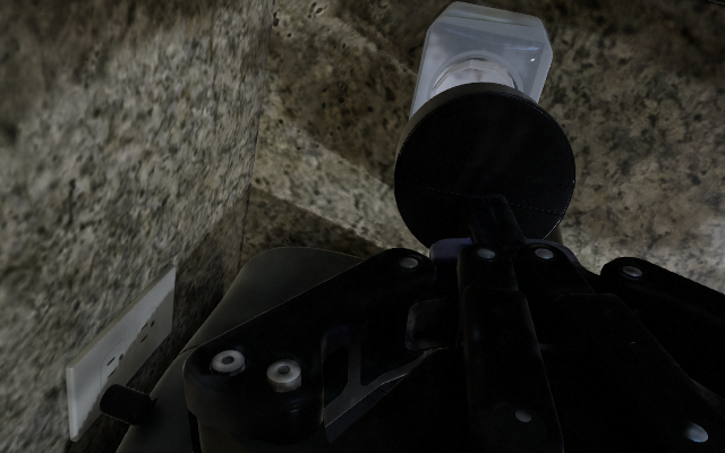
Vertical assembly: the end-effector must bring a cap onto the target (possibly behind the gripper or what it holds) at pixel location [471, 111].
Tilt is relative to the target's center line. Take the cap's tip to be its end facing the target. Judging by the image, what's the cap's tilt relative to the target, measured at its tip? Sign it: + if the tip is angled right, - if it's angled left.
-9°
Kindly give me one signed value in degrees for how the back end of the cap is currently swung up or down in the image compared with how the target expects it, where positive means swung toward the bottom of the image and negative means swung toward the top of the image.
-4°
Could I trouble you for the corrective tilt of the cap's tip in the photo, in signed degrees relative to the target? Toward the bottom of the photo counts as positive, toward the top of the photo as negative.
-4°
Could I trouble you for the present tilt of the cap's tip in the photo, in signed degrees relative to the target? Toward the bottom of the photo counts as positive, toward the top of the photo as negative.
+4°
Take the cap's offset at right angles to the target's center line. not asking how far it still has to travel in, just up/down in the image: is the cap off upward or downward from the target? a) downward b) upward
b
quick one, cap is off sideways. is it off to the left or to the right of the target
to the right
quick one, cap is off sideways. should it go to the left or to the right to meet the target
to the left
